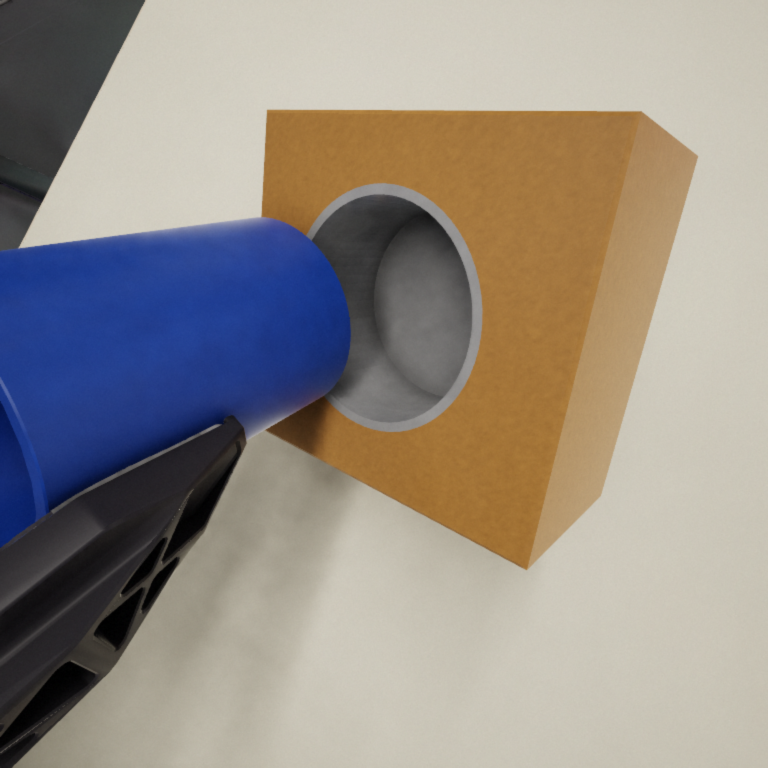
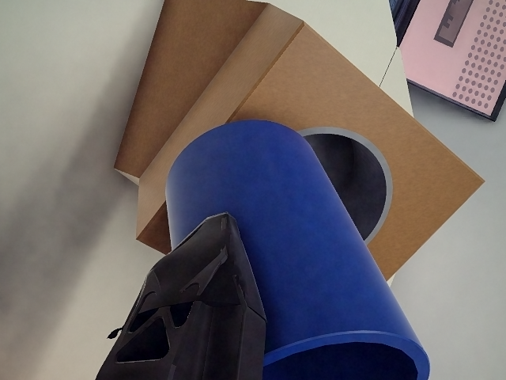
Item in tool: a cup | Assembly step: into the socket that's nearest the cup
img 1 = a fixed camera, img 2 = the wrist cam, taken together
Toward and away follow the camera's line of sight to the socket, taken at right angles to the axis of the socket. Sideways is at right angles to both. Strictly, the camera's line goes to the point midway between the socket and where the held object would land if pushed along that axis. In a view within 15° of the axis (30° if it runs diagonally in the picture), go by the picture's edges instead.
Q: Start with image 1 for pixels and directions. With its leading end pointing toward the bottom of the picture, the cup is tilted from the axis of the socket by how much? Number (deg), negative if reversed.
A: -10
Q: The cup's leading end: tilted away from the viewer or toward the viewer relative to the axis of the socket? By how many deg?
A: 6° away
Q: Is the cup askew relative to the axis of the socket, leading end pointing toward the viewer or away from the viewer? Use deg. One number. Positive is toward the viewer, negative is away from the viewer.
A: -6
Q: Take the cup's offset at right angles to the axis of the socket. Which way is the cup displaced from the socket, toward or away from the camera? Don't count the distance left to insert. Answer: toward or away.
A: away
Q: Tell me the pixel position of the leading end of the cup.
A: [273, 315]
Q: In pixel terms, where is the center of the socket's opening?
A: [373, 312]
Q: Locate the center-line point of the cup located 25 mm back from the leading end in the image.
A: [198, 341]
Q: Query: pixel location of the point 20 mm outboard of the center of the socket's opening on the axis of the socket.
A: [312, 319]
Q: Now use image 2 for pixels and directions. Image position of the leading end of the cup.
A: [244, 187]
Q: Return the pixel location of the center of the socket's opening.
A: [314, 205]
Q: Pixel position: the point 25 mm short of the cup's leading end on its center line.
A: [261, 241]
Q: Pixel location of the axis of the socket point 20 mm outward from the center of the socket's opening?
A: [333, 235]
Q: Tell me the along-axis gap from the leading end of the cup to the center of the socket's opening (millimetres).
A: 7
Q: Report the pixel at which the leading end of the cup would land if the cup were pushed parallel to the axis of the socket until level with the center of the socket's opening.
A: [240, 178]
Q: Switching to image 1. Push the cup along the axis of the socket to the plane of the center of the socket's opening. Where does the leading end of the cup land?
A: [292, 313]
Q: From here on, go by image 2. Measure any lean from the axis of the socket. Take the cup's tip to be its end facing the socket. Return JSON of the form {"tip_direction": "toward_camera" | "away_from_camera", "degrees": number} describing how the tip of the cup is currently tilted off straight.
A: {"tip_direction": "toward_camera", "degrees": 11}
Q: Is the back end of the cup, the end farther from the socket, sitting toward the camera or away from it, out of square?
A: Away from it
